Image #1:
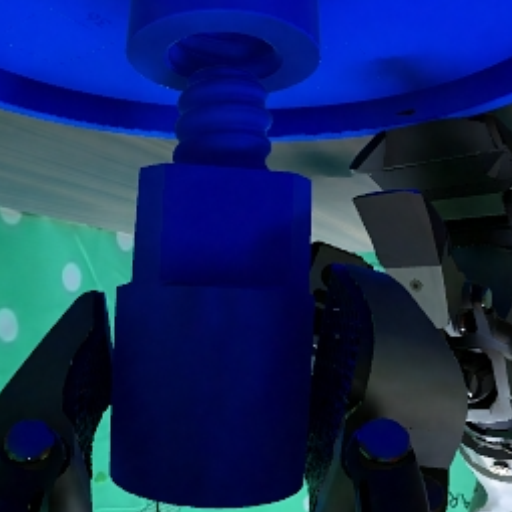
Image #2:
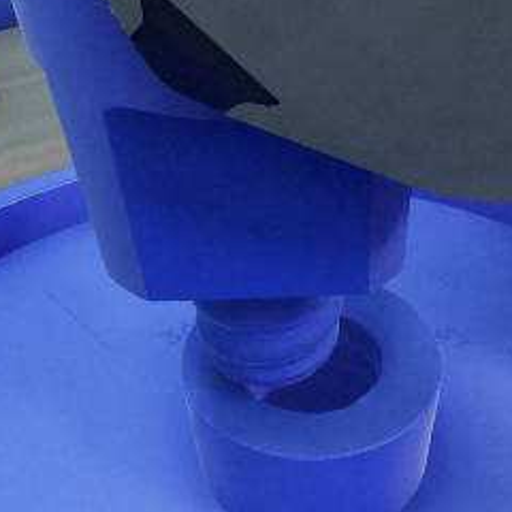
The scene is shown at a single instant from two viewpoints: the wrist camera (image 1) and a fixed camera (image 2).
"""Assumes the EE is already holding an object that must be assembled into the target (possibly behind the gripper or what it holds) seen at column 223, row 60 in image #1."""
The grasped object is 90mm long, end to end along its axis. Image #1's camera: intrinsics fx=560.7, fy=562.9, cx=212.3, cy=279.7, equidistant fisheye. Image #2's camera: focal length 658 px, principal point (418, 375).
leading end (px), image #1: (225, 80)
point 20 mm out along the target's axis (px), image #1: (221, 144)
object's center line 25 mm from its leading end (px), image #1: (220, 182)
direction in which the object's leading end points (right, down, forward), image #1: [0.05, -1.00, 0.07]
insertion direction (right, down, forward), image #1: [0.03, -1.00, 0.07]
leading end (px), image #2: (271, 353)
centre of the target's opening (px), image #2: (313, 353)
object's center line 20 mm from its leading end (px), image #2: (261, 252)
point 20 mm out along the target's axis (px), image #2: (311, 257)
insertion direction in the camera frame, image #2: [-0.10, 0.68, 0.72]
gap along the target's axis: 2 mm
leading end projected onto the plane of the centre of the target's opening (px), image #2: (271, 360)
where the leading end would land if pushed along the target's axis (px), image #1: (225, 73)
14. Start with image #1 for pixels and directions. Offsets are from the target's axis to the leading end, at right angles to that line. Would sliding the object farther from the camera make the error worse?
Yes
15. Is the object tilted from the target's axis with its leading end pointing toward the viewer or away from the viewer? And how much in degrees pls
0 degrees
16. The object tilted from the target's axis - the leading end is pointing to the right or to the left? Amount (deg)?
1 degree right
